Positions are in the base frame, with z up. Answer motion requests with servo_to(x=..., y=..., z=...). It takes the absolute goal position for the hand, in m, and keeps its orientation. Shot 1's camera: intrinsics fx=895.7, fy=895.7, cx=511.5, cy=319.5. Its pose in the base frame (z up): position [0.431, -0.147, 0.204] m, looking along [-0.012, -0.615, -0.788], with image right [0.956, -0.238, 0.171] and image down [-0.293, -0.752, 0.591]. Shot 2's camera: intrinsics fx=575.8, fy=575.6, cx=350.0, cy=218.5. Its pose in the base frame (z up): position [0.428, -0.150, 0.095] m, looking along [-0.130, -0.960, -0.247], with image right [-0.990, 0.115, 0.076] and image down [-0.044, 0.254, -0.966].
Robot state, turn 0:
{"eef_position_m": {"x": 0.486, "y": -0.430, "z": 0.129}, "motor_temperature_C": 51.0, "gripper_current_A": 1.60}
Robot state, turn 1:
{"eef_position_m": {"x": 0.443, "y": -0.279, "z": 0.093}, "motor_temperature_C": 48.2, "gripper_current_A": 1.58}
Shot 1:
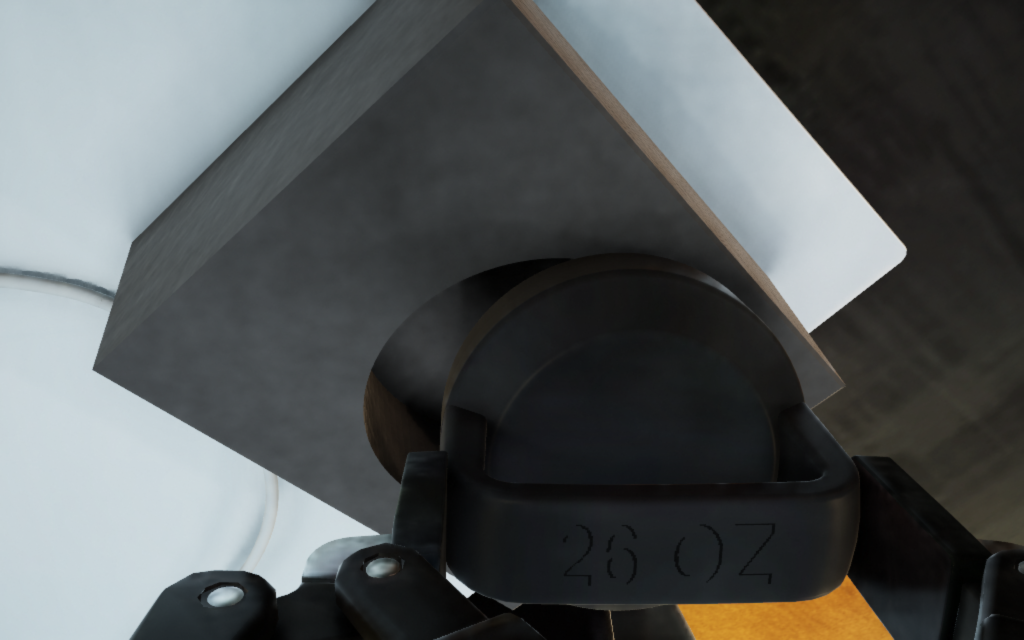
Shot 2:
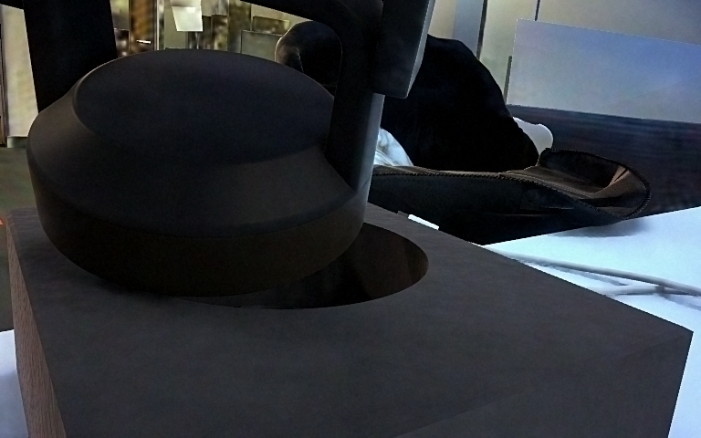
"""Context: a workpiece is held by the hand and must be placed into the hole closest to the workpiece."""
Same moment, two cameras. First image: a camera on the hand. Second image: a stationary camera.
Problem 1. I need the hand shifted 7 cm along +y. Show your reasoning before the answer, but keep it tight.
Now at {"x": 0.443, "y": -0.279, "z": 0.093}
Move by {"x": 0.000, "y": 0.070, "z": 0.000}
x: 0.443 + 0.000 = 0.443
y: -0.279 + 0.070 = -0.209
z: 0.093 + 0.000 = 0.093
Answer: servo_to(x=0.443, y=-0.209, z=0.093)
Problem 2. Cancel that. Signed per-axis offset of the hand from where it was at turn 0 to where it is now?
{"x": -0.043, "y": 0.151, "z": -0.036}
